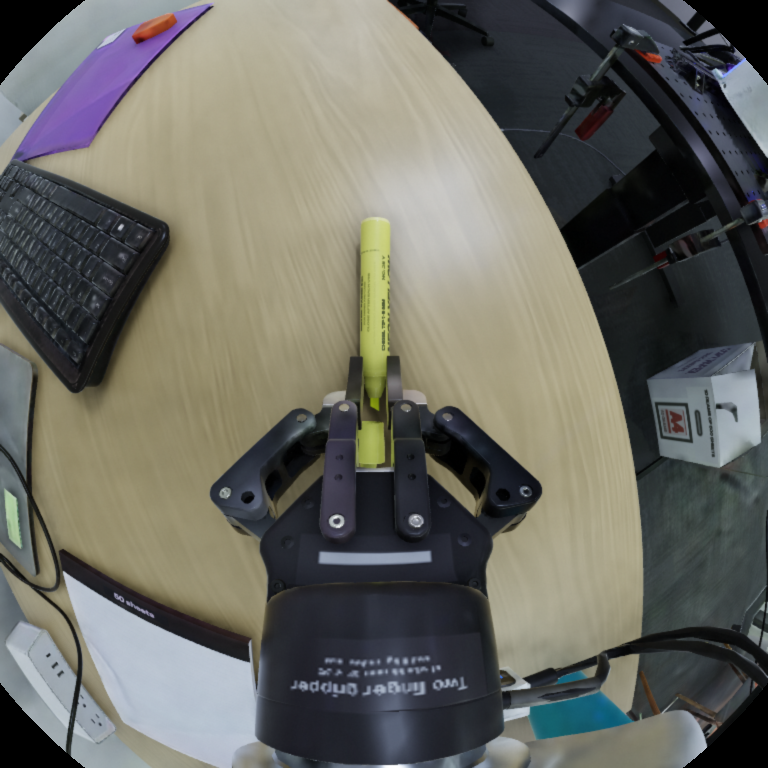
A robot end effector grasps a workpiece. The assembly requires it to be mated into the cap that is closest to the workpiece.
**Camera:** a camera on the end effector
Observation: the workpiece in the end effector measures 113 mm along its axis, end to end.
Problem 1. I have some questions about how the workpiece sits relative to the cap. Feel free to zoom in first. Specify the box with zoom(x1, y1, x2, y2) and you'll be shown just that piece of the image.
zoom(340, 350, 440, 450)
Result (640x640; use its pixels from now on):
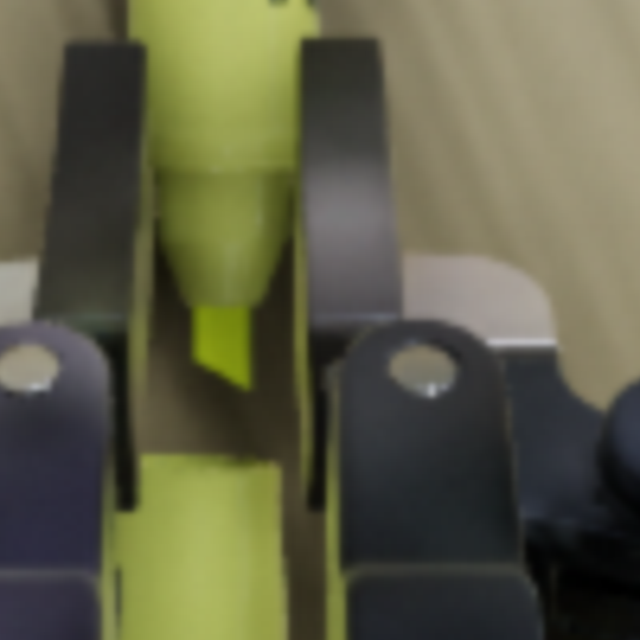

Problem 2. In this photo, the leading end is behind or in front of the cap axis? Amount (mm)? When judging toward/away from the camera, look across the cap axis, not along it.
Unclear from this view: somewhere between 16.0 mm in front and 11.0 mm behind. I'd look again from closer, or from another side.
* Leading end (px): (233, 387)
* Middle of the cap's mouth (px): (196, 462)
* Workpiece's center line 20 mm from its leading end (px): (233, 163)
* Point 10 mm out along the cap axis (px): (203, 349)
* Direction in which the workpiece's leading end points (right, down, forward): [0.00, 1.00, 0.04]
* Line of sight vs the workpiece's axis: 83 degrees
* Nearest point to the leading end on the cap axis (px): (200, 386)
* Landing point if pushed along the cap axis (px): (229, 461)
